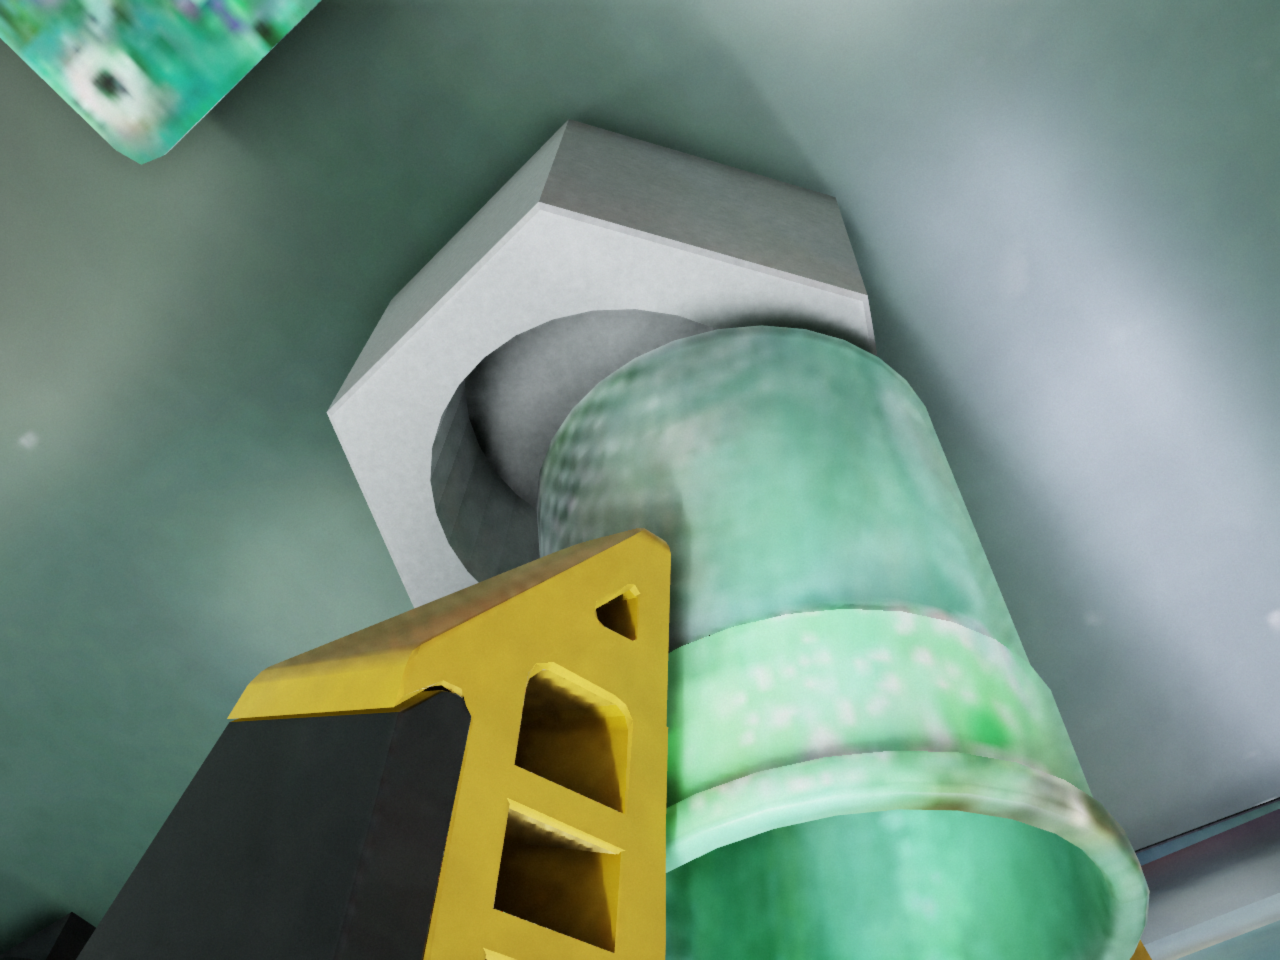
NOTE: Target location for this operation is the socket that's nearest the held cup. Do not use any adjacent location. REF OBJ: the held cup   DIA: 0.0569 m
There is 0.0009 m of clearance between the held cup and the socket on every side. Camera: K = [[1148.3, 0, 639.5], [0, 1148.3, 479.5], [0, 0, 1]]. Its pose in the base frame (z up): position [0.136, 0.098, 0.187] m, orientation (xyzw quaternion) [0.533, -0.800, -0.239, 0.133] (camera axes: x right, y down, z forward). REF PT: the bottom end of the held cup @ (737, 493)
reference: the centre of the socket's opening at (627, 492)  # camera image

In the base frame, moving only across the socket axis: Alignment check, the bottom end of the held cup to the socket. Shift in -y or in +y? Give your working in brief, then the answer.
Move right ≈ -16.1 mm, along [-0.39, -0.92, 0.00]
Move away from the camera ≈ 4.2 mm, along [-0.92, 0.39, 0.00]
y: -16.1 × -0.92 + 4.2 × 0.39 = 16.5 mm
=> +y

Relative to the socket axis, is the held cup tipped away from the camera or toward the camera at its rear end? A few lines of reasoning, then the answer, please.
Leading end at (737, 493)
50 mm back along its center line: (804, 787)
If it were straight, that would be at (752, 748)
The difference has a component of 42.8 px away from the camera
At about 6.76 px/mm, that's 42.8 / 6.76 = 6.3 mm
Its rear end leans asin(6.3 / 50) = 7° that way, so its leading end points toward the camera
=> Away

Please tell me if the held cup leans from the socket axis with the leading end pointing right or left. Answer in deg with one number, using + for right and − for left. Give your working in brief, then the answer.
Leading end at (737, 493)
50 mm back along its center line: (804, 787)
If it were straight, that would be at (752, 748)
The difference has a component of 56.4 px right
At about 9.4 px/mm, that's 56.4 / 9.4 = 6.0 mm
Its rear end leans asin(6.0 / 50) = 7° that way, so its leading end points left
=> -7

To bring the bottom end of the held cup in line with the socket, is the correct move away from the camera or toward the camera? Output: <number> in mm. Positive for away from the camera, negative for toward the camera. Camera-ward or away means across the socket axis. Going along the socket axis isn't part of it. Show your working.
Leading end at (737, 493), socket at (627, 492)
Gap along the axis ≈ 6.4 mm
Pushed straight in, it lands at (736, 470)
Its miss has a component of 24.0 px toward the camera
Scale that way ≈ 5.74 px/mm
Offset = 24.0 / 5.74 = 4.2 mm
=> +4.2

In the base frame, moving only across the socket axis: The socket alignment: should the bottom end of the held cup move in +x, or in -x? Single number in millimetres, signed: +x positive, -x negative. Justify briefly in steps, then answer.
Move right ≈ -16.1 mm, along [-0.39, -0.92, 0.00]
Move away from the camera ≈ 4.2 mm, along [-0.92, 0.39, 0.00]
x: -16.1 × -0.39 + 4.2 × -0.92 = 2.4 mm
=> +2.4

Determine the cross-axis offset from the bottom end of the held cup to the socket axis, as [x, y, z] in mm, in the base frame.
[2.5, 16.4, 0.0]

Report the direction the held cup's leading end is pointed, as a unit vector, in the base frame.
[0.16, 0.06, -0.98]

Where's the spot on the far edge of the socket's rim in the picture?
(628, 645)

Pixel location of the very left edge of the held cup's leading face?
(536, 505)

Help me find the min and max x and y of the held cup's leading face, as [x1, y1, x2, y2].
[537, 320, 935, 632]

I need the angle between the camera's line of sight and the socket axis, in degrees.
32

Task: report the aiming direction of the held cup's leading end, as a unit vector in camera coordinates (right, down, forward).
[-0.08, -0.63, 0.78]

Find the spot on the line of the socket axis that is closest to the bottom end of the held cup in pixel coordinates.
(624, 515)

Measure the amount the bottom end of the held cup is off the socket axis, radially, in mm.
16.6
